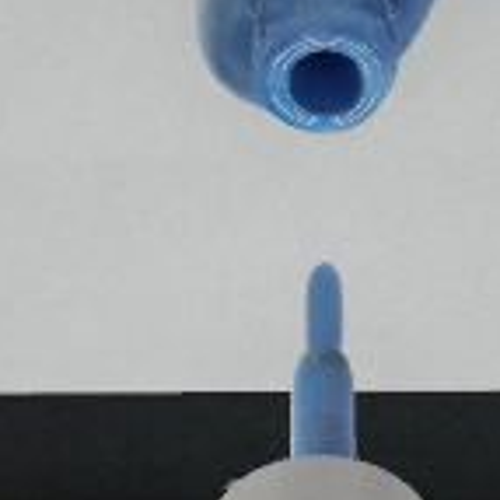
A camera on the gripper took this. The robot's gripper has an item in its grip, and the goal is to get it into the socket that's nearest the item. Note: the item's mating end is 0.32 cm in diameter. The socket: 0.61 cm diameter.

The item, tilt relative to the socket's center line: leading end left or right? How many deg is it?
0.5° right

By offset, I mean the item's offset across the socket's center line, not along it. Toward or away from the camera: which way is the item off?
Away from the camera

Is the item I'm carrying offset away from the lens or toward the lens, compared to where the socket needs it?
It's offset away from the lens.

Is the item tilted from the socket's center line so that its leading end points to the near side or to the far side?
far side

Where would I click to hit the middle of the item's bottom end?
[324, 268]

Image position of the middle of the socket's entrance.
[325, 83]

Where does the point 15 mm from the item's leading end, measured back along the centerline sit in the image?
[323, 379]

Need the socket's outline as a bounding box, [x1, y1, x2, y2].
[289, 52, 361, 114]

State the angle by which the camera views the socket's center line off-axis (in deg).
32.5

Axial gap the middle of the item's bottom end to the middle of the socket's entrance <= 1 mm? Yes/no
no

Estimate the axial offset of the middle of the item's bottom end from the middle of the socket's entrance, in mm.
18.5

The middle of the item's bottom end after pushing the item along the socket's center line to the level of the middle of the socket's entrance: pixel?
[324, 141]

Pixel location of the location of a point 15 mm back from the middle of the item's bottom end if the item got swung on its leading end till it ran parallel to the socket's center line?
[324, 385]
